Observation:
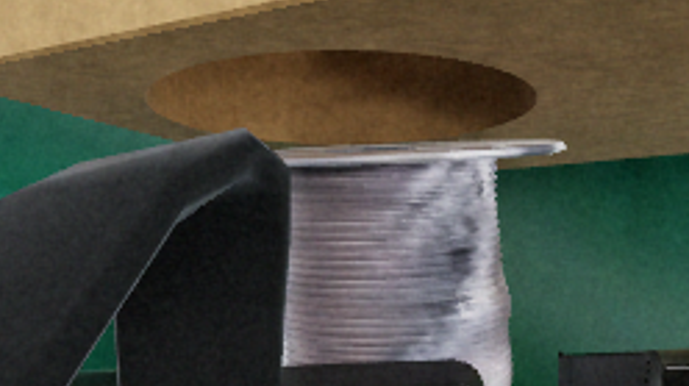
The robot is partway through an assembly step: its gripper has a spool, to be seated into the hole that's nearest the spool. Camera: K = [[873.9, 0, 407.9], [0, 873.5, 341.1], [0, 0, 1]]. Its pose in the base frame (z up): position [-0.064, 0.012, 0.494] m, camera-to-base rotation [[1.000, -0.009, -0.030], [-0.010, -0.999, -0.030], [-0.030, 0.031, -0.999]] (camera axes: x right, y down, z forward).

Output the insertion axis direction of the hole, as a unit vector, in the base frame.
[0.00, 1.00, 0.00]

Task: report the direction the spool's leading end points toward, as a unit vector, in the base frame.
[-0.02, 0.98, 0.21]

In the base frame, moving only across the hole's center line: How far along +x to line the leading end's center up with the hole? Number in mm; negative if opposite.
-5.4

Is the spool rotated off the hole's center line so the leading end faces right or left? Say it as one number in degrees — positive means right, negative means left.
-2

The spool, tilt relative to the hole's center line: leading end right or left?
left

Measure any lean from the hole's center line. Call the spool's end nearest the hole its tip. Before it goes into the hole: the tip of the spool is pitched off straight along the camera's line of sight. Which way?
Toward the lens

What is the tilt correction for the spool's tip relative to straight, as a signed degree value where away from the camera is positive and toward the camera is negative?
+12°
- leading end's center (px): [374, 146]
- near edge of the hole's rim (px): [338, 48]
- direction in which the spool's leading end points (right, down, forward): [-0.03, -0.97, -0.24]
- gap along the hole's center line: 6.8 mm
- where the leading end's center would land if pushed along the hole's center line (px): [374, 108]
